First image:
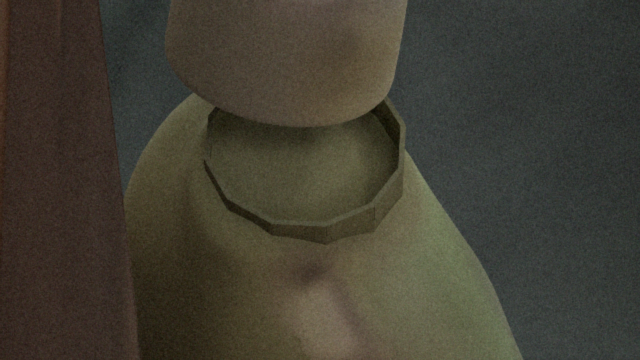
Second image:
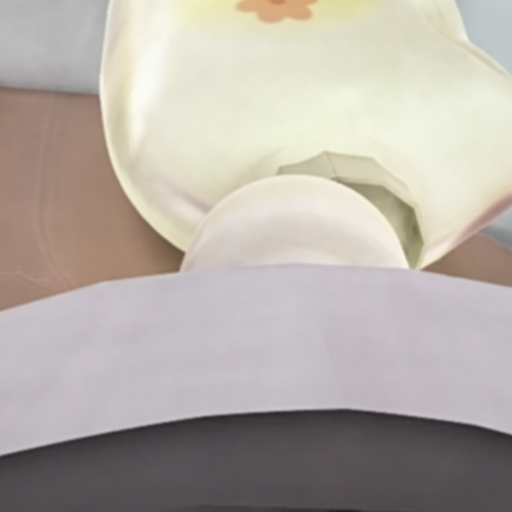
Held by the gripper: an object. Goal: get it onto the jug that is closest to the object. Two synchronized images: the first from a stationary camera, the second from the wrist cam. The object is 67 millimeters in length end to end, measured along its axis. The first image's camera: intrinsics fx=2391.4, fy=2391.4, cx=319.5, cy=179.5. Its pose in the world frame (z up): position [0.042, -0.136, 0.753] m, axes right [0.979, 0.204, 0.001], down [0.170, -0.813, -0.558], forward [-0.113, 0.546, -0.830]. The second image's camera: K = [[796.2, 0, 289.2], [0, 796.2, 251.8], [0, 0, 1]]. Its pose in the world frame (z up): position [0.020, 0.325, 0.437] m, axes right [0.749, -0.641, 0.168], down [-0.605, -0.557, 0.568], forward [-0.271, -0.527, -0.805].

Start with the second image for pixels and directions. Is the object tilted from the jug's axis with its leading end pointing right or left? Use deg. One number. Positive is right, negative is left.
4

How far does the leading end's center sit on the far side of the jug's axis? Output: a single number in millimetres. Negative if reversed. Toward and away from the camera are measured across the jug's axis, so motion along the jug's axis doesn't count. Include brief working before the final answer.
The second image: leading end at [294, 283], jug at [339, 256]
The first image: leading end at [278, 61], jug at [305, 141]
Let g be the gap along the axis, d the offset away from the second image's camera, and s the offset to the right in the second image
s ≈ -13.8 mm
In the second image it looks 2.4 mm out along the axis: 0.61 g + 0.79 d + 0.04 s = 2.4
In the first image it looks 20.0 mm out along the axis: 0.57 g - 0.66 d - 0.49 s = 20.0
Solving: g = 14.5 mm, d = -7.5 mm
Answer: -7.5

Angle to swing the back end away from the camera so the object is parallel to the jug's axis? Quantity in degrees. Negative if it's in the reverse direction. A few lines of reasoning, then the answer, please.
Leading end at [294, 283]
10 mm back along its center line: [294, 295]
If it were straight, that would be at [301, 307]
The difference has a component of 11.3 px toward the camera
At about 3.1 px/mm, that's 11.3 / 3.1 = 3.6 mm
Its back end leans asin(3.6 / 10) = 21° that way, so its leading end points away from the camera
Answer: 21

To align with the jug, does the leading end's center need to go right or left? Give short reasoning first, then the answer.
Leading end at [294, 283], jug at [339, 256]
Gap along the axis ≈ 14.5 mm
Pushed straight on, it lands at [285, 251]
Its miss has a component of 49.8 px left
Scale that way ≈ 3.61 px/mm
Offset = 49.8 / 3.61 = 13.8 mm
Answer: Right
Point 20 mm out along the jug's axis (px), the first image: [305, 94]
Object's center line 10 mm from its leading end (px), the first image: [285, 27]
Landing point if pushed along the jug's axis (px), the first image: [279, 95]

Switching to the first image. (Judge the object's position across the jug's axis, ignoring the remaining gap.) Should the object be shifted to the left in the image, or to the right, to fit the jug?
It should be shifted to the right.

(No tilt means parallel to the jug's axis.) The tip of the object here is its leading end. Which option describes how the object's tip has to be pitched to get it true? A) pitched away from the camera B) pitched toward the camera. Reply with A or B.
A
